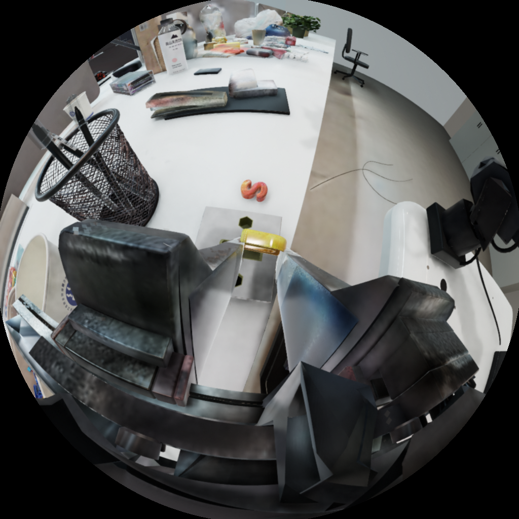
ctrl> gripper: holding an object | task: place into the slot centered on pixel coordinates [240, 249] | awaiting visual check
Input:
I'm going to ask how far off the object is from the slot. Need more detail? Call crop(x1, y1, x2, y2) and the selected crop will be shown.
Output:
crop(180, 180, 310, 310)
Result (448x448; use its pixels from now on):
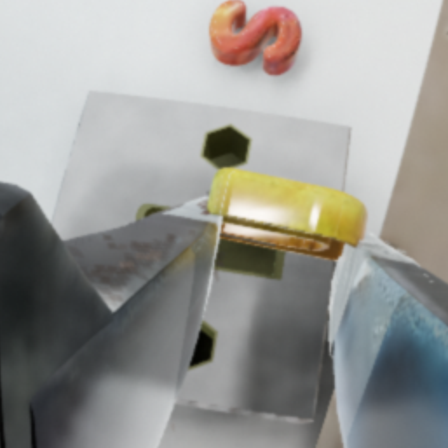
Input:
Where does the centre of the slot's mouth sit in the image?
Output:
(208, 240)
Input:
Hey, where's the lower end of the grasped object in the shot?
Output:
(278, 229)
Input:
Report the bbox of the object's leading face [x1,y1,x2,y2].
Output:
[207, 195, 347, 262]
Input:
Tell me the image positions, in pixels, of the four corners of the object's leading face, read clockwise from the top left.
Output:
(215, 195), (347, 222), (341, 262), (207, 236)
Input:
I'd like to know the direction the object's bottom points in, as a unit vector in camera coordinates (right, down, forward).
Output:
[-0.11, 0.11, 0.99]
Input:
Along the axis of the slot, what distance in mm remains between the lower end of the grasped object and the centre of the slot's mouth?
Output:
16.2 mm
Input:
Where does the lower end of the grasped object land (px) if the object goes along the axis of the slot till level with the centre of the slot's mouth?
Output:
(273, 256)
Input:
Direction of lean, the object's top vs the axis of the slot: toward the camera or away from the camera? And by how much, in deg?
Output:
Toward, 9 degrees
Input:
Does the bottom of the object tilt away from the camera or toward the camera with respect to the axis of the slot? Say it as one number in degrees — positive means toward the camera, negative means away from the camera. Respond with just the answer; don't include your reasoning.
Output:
-9
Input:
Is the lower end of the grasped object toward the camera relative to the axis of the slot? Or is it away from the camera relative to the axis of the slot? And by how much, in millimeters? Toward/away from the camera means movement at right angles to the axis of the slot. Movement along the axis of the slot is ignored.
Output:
Toward, 3.3 mm
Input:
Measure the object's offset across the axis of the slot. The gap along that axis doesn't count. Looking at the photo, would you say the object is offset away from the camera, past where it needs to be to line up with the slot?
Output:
No
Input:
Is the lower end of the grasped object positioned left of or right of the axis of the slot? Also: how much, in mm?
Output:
Right, 12.8 mm
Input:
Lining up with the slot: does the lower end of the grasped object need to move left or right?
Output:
Left
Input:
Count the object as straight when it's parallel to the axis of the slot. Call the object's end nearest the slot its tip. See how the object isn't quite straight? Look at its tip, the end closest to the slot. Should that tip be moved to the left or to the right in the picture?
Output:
Right
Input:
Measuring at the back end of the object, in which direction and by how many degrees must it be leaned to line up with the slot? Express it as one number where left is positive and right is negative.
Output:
+3°
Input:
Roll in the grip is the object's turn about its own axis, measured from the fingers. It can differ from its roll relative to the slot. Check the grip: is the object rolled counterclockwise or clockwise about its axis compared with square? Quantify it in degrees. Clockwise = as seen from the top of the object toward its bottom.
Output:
0 degrees
